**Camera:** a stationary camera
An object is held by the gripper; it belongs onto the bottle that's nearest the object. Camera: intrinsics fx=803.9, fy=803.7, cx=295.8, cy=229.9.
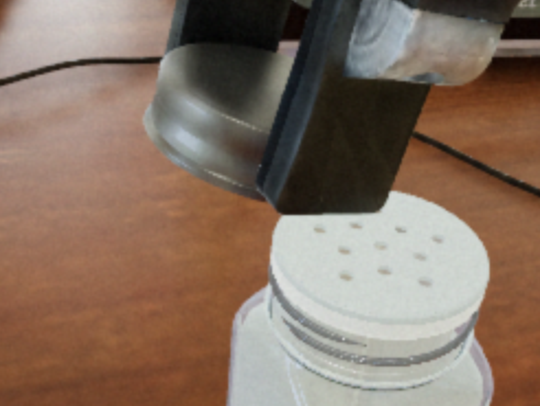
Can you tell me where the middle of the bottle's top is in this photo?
(381, 245)
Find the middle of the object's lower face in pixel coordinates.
(263, 147)
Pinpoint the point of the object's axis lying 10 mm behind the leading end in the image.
(277, 98)
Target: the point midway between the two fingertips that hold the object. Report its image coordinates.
(260, 146)
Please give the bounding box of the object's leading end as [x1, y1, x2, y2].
[143, 95, 377, 210]
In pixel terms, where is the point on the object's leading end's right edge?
(378, 182)
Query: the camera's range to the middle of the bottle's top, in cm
14.7 cm
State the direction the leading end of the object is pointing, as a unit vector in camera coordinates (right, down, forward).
[-0.28, 0.84, 0.47]
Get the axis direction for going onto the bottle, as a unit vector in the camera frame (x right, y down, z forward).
[-0.10, 0.81, 0.58]
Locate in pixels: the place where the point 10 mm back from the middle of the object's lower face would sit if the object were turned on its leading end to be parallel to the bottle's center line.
(267, 98)
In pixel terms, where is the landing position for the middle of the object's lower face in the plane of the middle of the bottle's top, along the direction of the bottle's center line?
(259, 195)
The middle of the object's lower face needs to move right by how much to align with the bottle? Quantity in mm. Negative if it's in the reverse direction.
23.9
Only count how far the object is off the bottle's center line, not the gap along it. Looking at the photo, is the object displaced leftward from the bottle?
Yes
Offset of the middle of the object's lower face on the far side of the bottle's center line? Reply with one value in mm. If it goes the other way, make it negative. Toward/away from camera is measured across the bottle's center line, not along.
10.9
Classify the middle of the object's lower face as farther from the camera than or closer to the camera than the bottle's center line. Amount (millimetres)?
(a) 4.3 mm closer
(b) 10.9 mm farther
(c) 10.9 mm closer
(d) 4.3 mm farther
b
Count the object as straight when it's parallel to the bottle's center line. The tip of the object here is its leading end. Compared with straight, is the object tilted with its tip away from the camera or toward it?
It's tilted with its tip toward the camera.
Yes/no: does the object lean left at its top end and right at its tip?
no
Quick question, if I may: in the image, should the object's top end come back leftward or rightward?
It should come back 10° leftward.
